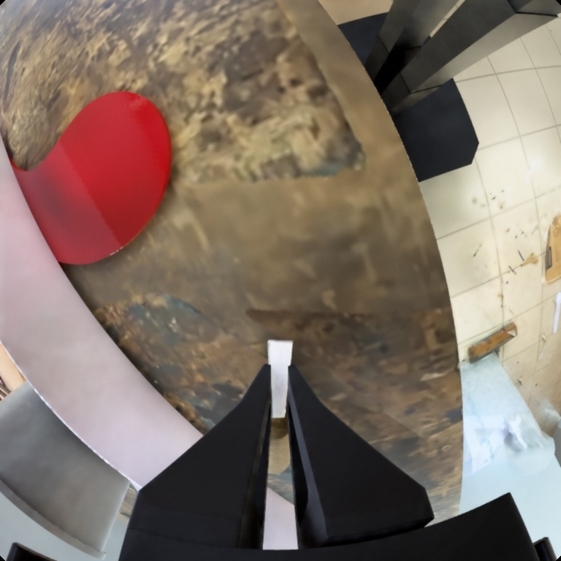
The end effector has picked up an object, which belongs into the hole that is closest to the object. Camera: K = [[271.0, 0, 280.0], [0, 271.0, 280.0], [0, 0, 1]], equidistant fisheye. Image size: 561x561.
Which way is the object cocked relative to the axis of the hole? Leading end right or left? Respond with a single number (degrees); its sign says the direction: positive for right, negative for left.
-1
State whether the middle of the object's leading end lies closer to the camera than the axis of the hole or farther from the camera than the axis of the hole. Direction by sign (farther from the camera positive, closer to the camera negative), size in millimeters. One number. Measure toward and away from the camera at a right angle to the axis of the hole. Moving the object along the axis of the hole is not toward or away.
0
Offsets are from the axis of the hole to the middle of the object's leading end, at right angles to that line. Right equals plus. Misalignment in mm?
2 mm
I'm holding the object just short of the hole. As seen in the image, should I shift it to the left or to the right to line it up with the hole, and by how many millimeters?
To the left, 2 mm
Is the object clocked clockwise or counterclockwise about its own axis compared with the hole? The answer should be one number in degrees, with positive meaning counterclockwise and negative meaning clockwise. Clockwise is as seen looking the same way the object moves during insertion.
0
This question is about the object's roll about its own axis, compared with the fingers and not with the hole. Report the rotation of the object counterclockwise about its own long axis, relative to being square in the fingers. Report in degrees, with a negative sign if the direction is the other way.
-9
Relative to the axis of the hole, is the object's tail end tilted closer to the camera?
No
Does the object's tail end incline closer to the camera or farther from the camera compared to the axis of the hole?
Farther
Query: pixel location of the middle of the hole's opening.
x=272, y=424
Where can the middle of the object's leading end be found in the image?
x=278, y=417
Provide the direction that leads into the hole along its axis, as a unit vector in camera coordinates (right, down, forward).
[-0.01, 0.92, 0.39]
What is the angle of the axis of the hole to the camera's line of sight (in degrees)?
36
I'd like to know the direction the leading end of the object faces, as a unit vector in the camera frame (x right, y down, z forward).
[-0.02, 0.98, 0.20]
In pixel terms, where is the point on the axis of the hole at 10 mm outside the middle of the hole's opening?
x=272, y=411
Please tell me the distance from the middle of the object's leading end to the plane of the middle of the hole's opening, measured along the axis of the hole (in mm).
5
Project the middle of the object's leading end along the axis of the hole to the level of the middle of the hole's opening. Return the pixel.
x=278, y=424
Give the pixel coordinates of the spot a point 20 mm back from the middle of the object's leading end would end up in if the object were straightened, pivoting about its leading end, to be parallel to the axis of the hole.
x=278, y=386
